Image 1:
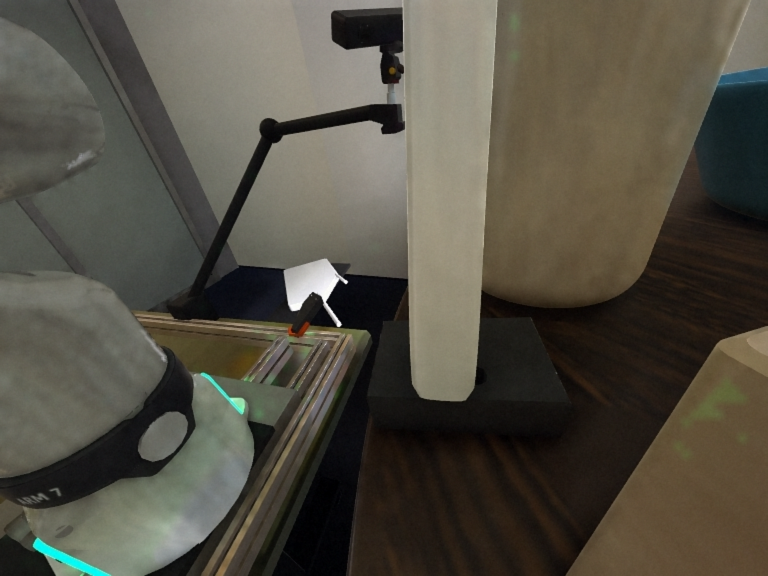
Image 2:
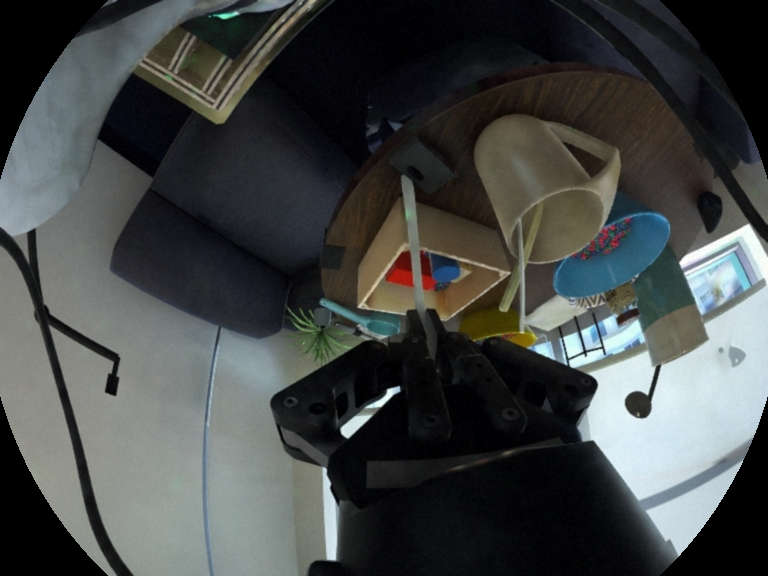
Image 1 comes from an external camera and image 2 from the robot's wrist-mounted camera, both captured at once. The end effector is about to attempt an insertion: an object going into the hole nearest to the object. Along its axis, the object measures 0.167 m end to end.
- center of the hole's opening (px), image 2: (415, 173)
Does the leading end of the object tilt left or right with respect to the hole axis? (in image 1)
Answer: left
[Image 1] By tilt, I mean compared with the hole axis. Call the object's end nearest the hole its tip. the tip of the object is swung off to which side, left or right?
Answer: left
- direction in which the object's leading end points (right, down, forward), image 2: [-0.02, -0.89, 0.45]
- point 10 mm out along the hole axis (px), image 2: (416, 180)
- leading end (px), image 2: (406, 178)
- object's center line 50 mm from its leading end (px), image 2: (411, 221)
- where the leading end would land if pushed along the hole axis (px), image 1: (442, 399)
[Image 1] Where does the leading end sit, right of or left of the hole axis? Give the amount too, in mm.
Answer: left, 2.2 mm
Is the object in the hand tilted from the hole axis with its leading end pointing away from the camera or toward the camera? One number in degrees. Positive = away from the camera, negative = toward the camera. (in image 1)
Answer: 3
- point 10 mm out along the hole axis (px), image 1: (448, 348)
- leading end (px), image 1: (442, 396)
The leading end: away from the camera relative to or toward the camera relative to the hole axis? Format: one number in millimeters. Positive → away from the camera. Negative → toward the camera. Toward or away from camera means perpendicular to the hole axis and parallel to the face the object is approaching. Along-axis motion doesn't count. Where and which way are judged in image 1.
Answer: -8.3
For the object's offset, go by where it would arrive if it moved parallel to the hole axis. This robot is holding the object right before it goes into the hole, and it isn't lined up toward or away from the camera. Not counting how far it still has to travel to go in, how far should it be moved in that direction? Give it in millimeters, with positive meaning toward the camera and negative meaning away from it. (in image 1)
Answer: -8.3 mm
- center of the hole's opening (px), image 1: (449, 374)
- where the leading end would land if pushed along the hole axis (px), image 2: (406, 177)
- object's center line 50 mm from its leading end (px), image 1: (445, 203)
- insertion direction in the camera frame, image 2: [-0.03, -0.86, 0.51]
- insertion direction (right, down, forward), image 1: [0.15, 0.84, 0.52]
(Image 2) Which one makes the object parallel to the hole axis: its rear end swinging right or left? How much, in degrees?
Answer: right, 1°
